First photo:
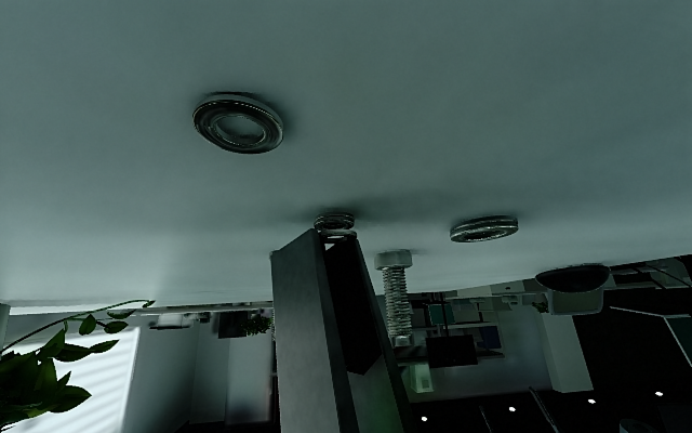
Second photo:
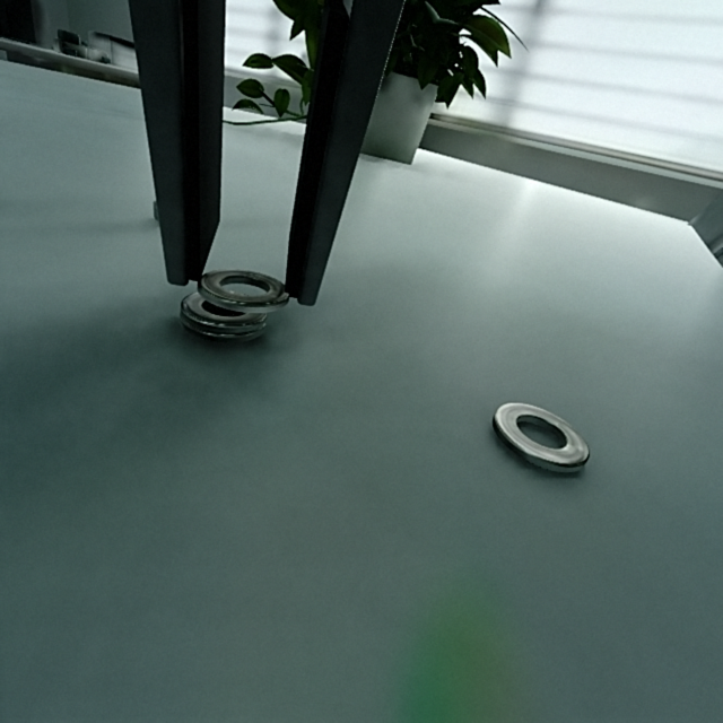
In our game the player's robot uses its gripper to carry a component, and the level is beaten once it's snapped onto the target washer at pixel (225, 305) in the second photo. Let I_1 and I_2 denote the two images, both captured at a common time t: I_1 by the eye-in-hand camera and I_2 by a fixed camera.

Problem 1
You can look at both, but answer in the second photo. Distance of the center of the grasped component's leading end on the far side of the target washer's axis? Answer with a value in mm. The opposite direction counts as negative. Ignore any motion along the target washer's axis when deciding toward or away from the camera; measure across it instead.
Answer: -5.0
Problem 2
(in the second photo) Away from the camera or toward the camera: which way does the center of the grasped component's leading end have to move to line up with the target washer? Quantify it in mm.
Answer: away, 5.0 mm
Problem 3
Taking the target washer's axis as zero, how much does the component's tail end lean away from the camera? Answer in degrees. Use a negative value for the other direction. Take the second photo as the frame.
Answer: 0
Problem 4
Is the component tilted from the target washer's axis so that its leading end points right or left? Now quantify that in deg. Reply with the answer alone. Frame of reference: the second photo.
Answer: 0°
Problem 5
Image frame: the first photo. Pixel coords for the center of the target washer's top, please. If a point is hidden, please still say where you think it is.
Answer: (334, 226)
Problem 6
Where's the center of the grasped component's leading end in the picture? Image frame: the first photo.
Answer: (335, 235)
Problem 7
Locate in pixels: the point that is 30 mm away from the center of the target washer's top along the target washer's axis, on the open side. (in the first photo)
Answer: (336, 290)
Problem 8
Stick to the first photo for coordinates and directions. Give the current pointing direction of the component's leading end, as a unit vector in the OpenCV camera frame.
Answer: [-0.06, -0.94, 0.32]
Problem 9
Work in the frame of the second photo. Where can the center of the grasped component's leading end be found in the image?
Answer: (244, 293)
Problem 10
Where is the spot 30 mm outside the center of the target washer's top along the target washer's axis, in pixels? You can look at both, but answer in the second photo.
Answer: (235, 170)
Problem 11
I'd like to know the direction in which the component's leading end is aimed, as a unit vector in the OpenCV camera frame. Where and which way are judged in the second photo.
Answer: [-0.22, 0.84, 0.49]
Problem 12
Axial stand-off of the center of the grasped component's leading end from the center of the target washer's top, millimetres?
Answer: 5.8 mm
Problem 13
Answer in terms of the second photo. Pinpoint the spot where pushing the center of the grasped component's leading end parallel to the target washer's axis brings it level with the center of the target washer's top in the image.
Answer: (242, 317)
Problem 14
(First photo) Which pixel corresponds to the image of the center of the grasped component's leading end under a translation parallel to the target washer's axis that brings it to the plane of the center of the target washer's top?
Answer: (335, 222)
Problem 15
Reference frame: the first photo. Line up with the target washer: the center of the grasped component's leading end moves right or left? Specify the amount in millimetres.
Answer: left, 0.5 mm
